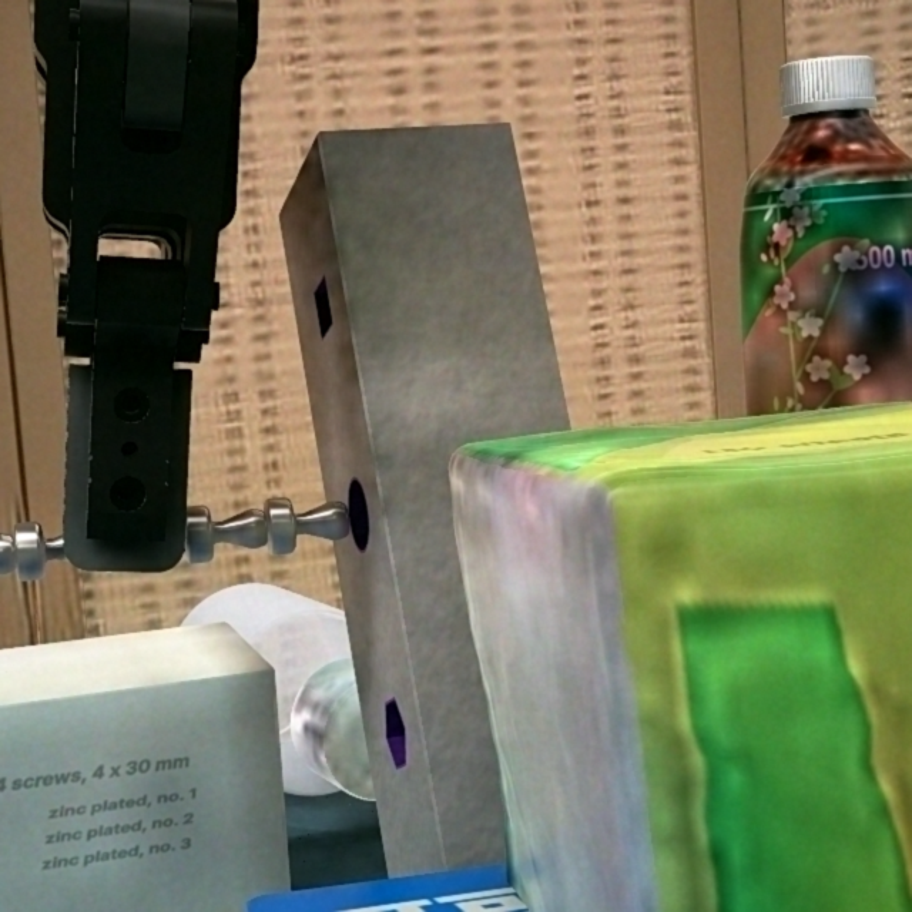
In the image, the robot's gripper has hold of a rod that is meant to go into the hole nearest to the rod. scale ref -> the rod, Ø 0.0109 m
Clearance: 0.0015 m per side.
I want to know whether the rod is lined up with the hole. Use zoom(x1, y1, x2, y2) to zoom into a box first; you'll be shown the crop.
zoom(130, 390, 380, 640)
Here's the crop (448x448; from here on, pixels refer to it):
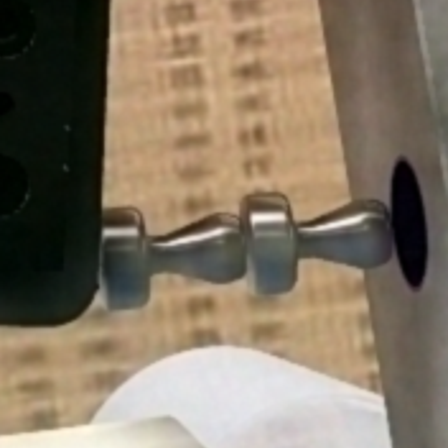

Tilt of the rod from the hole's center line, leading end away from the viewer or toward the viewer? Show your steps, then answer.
If it were straight, the rod would be seen about 75° from end-on
It's seen about 82° from end-on
Its back end leans 82 - 75 = 7° away from the viewer, so its leading end points toward the viewer
So: Toward
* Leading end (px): [389, 231]
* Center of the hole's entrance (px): [408, 223]
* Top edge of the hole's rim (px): [401, 160]
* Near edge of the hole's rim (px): [425, 221]
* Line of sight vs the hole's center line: 75°
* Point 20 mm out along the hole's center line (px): [229, 244]
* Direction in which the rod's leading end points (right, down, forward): [0.97, -0.09, 0.20]
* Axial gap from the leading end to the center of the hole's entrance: 2.3 mm
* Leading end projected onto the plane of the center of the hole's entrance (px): [409, 229]
